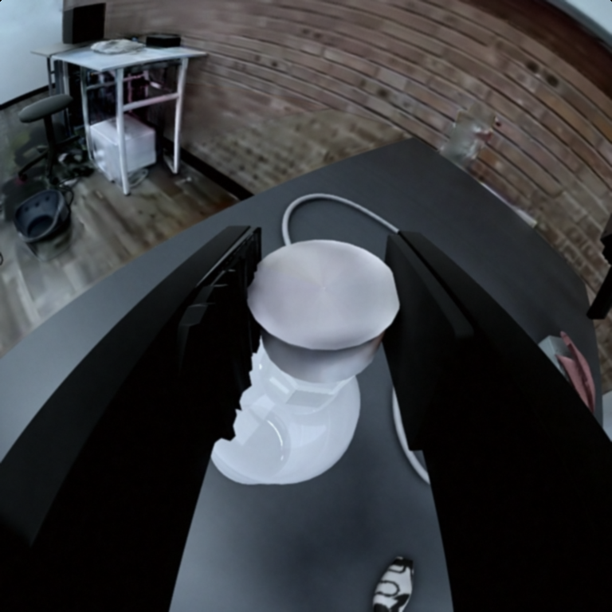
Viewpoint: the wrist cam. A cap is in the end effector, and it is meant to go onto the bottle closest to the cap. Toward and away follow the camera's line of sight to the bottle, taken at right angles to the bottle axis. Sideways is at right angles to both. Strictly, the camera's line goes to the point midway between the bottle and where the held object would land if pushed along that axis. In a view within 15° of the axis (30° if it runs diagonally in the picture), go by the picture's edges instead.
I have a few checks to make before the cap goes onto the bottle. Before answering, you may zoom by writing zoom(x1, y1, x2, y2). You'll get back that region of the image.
zoom(220, 250, 390, 420)
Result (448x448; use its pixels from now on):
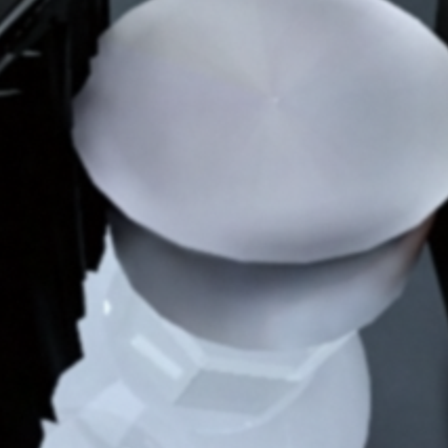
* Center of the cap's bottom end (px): (267, 211)
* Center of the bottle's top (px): (254, 263)
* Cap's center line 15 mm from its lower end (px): (273, 104)
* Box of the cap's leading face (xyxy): [109, 100, 423, 351]
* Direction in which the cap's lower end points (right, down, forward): [0.00, 0.67, 0.74]
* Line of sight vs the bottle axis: 31.7°
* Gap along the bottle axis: 5.7 mm
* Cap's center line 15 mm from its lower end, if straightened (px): (321, 124)
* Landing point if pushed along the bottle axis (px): (250, 237)

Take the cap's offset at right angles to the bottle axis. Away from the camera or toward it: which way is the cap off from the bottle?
away

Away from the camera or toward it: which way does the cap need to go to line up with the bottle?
toward

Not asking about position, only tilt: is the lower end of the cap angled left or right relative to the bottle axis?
Right
